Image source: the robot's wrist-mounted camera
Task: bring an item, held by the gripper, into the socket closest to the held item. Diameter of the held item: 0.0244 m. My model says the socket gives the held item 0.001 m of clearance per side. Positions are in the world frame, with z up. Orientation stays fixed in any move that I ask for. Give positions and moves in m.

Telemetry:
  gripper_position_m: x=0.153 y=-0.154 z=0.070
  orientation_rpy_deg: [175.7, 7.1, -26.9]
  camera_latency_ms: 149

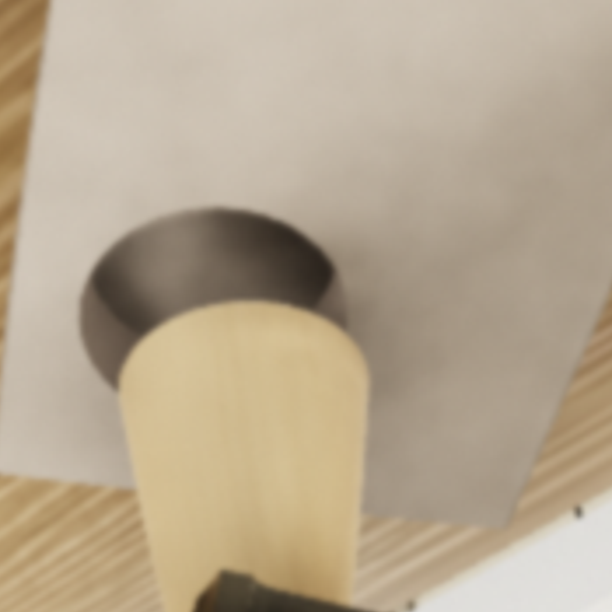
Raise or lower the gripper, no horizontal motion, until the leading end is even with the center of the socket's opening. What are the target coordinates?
x=0.153 y=-0.154 z=0.065
